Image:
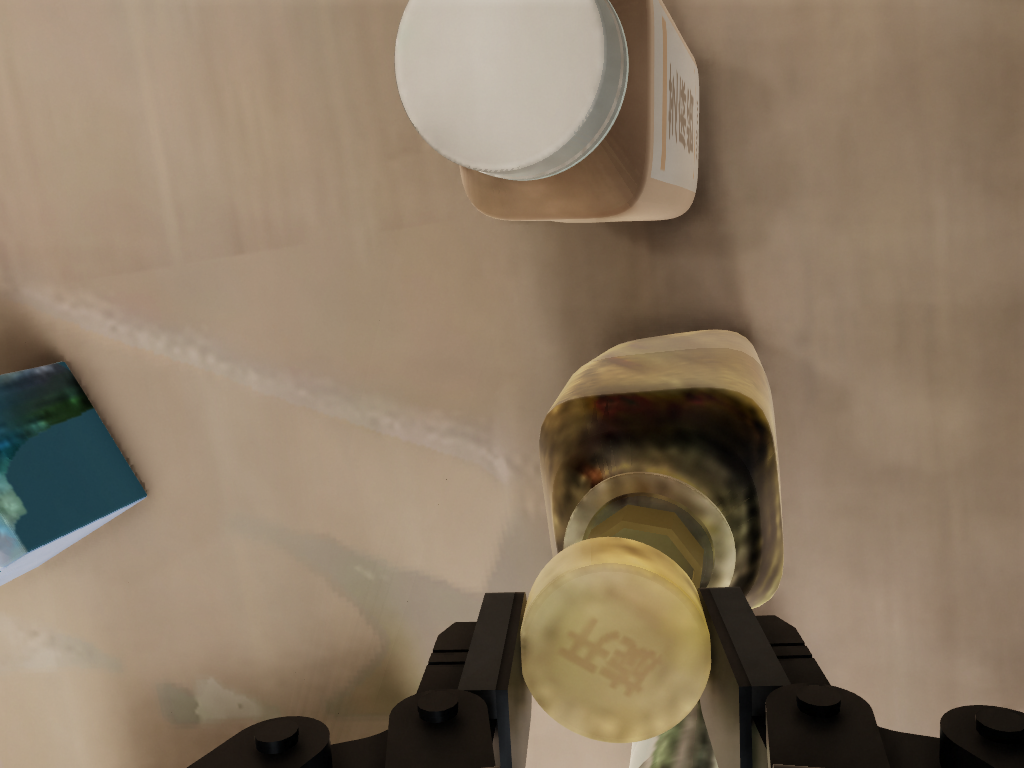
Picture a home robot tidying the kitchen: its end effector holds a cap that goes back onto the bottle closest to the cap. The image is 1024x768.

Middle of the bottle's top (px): (639, 580)
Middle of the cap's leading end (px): (613, 620)
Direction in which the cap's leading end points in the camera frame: [0.06, -0.07, 1.00]
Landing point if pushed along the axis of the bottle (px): (628, 565)
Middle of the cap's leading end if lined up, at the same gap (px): (624, 637)
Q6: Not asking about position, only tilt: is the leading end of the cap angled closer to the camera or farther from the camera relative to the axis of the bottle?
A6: Farther
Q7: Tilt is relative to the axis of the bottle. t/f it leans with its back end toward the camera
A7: true
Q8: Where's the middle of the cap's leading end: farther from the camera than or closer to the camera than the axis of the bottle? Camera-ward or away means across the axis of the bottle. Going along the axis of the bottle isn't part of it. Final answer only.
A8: Closer
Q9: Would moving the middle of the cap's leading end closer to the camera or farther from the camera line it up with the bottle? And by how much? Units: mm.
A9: 2.3 mm farther
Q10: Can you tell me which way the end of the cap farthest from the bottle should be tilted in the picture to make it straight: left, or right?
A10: Left
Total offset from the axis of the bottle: 3.4 mm
